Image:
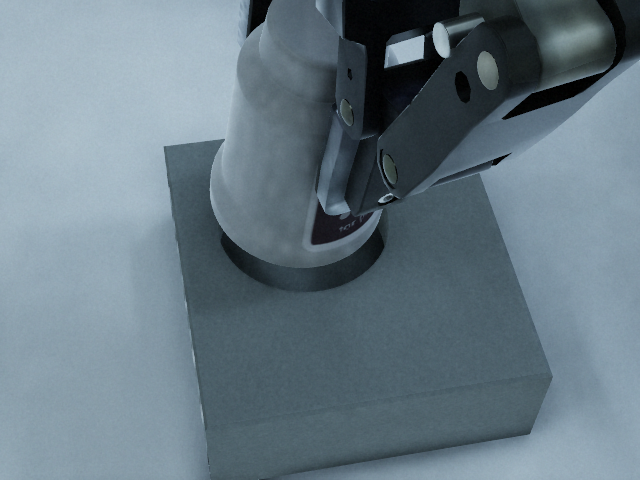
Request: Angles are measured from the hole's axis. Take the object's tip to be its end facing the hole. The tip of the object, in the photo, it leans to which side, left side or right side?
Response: left
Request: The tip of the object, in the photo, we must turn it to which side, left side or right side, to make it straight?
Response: right
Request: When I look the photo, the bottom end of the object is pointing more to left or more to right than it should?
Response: left
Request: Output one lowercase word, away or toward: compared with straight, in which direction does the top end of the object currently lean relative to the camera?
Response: toward
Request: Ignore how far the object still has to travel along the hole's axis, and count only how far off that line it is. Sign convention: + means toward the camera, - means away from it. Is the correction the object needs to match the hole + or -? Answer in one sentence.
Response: The correction is -.
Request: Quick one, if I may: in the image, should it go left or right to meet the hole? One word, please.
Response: right
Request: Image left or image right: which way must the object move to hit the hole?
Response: Image right
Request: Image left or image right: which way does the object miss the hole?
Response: Image left
